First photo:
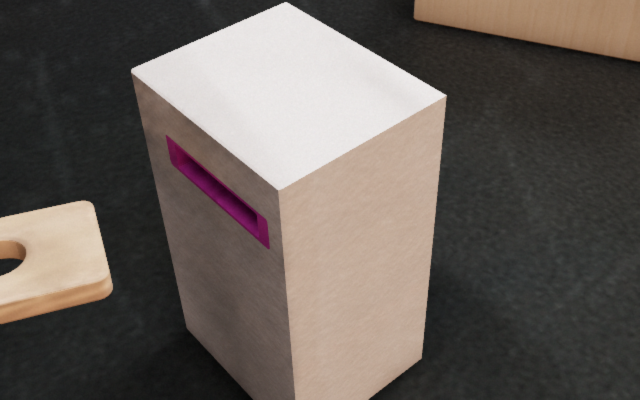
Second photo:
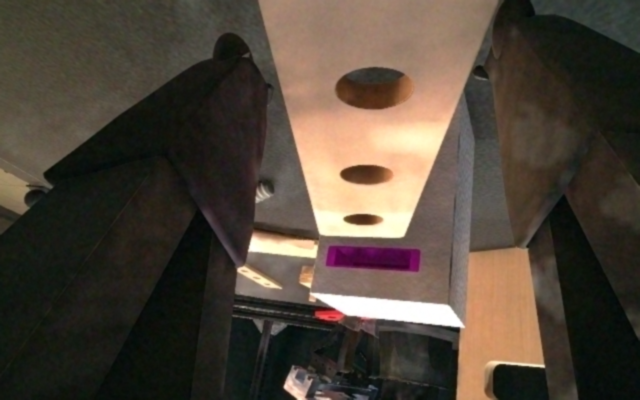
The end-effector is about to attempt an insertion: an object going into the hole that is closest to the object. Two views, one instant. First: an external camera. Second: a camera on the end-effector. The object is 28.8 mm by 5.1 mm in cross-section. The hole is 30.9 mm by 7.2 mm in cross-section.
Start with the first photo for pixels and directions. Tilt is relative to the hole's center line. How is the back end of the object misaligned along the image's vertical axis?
Tilted up
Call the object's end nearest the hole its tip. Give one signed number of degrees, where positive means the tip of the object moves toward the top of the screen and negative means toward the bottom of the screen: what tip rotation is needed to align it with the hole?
16
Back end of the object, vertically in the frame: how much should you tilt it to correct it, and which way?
16°, down
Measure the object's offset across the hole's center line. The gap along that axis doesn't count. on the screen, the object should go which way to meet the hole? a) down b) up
a
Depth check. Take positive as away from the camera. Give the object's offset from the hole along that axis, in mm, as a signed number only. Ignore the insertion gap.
+4.6
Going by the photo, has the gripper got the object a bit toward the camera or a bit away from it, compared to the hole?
A bit away from the camera, 4.6 mm.
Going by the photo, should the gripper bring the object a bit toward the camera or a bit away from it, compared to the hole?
A bit toward the camera, 4.6 mm.
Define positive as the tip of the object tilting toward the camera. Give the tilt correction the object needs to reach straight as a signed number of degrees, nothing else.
-12
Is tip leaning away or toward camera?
toward
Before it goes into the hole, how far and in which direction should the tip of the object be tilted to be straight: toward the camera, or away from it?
12° away from the camera
